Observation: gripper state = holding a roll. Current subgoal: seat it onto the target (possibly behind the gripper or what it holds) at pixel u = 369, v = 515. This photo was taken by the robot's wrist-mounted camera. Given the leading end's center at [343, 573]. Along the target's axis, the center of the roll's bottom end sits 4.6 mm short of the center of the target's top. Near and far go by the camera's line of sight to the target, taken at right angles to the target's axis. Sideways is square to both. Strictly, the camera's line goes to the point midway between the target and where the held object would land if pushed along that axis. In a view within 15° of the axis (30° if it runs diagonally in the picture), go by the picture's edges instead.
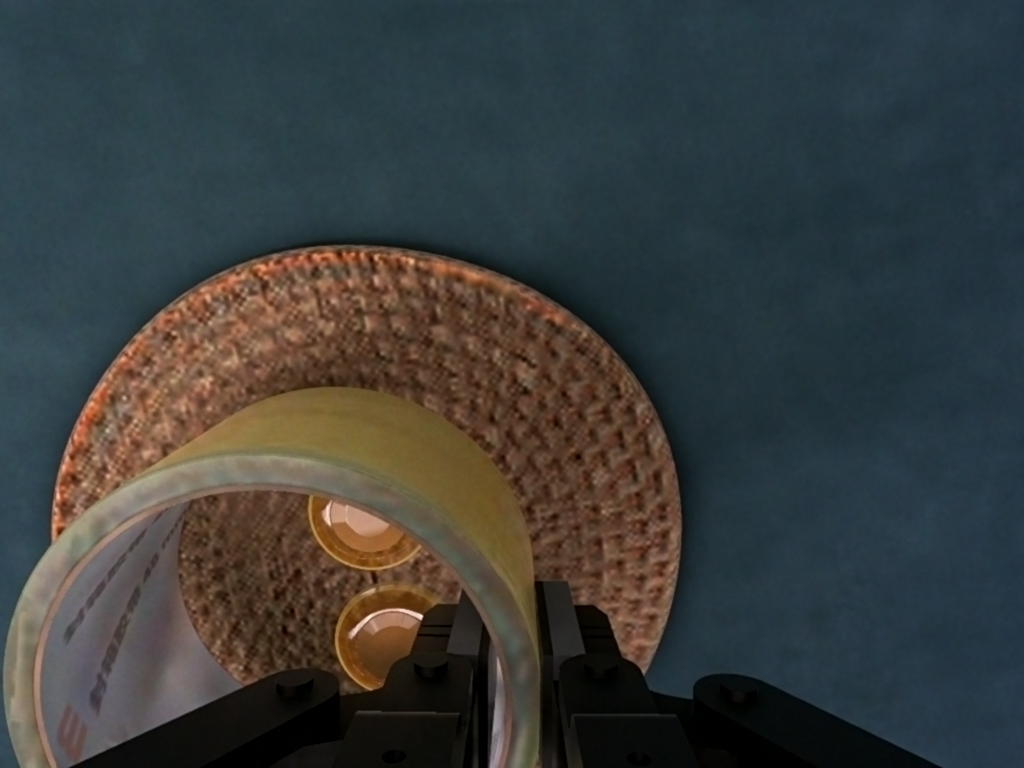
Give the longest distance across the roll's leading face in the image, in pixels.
383 px
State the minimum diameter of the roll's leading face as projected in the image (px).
351 px
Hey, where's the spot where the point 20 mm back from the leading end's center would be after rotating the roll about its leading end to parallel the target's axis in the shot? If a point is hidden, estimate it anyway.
[324, 613]
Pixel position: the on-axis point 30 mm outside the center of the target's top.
[344, 568]
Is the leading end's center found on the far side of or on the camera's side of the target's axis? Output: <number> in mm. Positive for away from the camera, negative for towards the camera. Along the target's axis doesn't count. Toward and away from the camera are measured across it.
13.7
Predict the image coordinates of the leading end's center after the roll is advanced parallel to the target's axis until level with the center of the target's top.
[346, 565]
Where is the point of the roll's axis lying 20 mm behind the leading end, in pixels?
[322, 615]
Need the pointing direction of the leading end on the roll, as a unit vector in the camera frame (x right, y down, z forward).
[0.00, -0.19, 0.98]
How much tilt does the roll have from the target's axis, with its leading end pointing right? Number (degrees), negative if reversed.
1
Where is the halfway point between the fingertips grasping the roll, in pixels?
[515, 642]
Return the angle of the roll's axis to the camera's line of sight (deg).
28°
